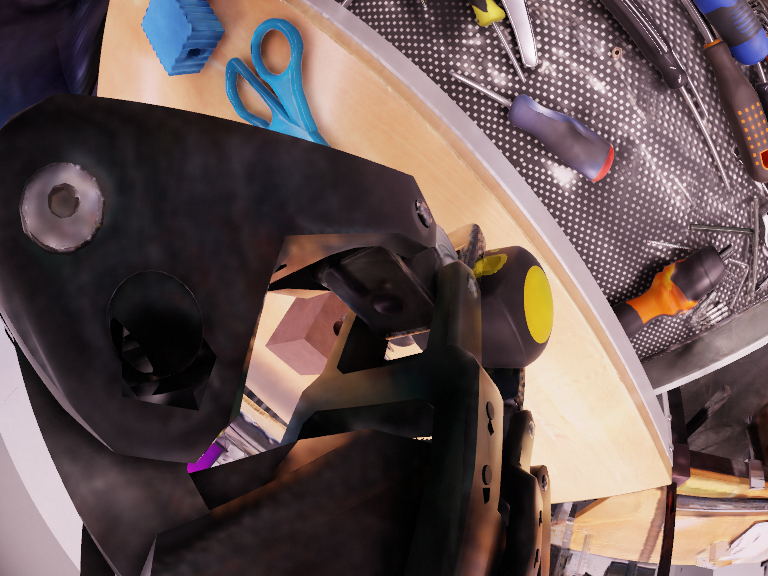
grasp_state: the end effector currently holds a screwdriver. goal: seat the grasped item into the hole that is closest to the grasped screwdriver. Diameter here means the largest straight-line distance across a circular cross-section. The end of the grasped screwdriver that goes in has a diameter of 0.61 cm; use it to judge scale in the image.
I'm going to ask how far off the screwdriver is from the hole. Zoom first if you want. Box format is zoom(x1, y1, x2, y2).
zoom(270, 270, 370, 370)
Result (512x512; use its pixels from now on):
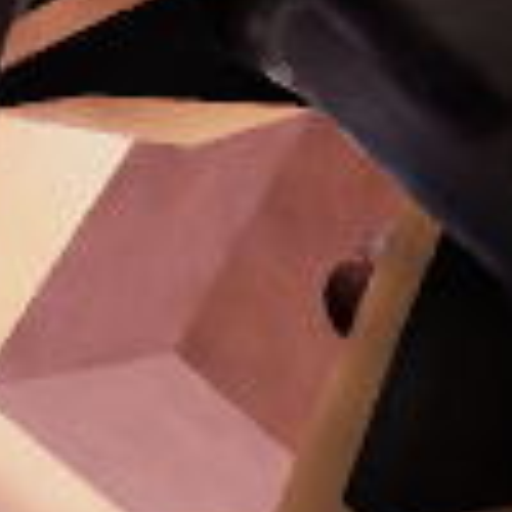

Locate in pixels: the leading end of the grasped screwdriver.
[368, 249]

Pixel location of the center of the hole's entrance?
[357, 302]

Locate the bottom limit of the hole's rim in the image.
[366, 344]

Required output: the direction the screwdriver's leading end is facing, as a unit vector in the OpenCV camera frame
[-0.65, 0.10, 0.75]

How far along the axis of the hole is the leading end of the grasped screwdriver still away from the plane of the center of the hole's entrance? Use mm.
2.7 mm

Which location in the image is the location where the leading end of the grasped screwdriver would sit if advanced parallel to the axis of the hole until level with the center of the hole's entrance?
[350, 253]

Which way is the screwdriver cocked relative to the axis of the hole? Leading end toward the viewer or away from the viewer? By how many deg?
Can't tell exactly from this view: somewhere between 3° away and 32° away. I'd look again from closer, or from another side.

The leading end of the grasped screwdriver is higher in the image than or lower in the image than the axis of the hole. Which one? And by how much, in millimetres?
Higher, 4.6 mm

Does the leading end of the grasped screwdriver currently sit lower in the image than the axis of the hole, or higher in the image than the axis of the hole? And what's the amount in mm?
Higher, 4.6 mm
